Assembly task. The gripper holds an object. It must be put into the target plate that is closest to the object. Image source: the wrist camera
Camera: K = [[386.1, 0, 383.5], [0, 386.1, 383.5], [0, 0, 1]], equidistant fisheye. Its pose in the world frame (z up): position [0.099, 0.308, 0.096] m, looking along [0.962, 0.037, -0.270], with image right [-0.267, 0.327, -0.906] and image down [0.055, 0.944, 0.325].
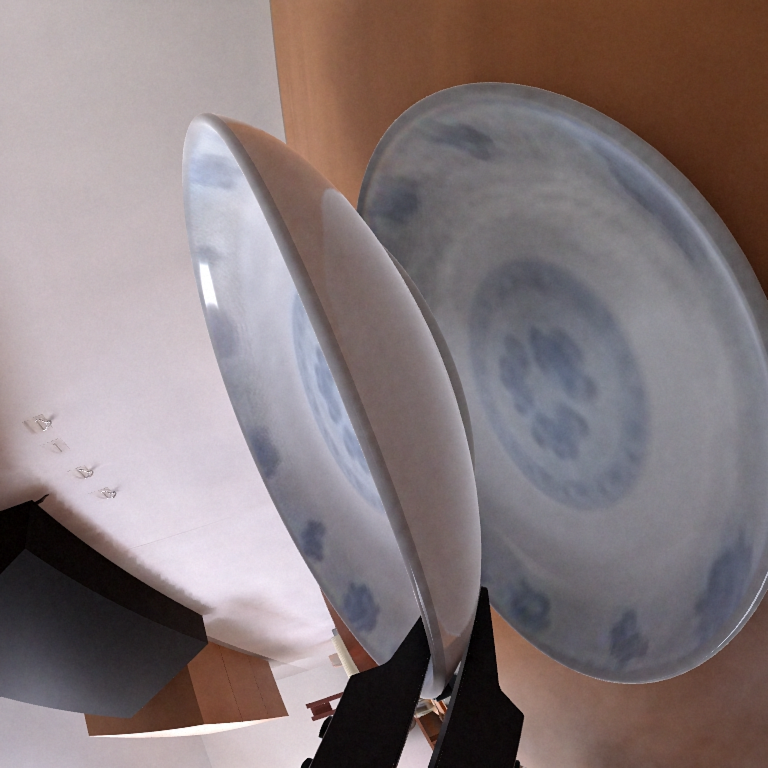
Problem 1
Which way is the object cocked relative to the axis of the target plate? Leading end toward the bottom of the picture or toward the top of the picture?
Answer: Up

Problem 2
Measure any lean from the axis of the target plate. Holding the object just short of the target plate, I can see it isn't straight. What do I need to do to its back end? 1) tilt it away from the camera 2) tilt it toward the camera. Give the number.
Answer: 1

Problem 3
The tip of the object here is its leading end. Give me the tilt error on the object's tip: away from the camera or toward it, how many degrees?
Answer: Away from the camera, 9°

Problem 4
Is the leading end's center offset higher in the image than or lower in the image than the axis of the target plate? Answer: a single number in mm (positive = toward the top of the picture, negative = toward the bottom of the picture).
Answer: 26.3

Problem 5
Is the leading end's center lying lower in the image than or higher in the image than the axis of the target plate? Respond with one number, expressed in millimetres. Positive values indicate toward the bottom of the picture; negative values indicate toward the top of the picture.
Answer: -26.3

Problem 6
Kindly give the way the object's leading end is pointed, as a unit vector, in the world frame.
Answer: [0.17, -0.03, -0.99]

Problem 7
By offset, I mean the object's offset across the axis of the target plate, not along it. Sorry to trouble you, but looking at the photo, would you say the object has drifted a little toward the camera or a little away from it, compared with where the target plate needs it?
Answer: away

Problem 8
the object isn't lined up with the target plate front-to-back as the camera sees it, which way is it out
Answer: back, away from the camera

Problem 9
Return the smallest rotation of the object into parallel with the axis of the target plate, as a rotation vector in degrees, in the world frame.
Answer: [2, 10, 0]
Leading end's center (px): (358, 389)
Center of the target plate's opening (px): (466, 426)
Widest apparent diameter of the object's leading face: 343 px
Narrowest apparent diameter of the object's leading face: 144 px
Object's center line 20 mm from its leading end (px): (311, 408)
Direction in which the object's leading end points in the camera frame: [0.84, -0.34, 0.43]
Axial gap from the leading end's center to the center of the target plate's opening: 24.3 mm
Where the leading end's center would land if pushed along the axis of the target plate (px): (414, 369)
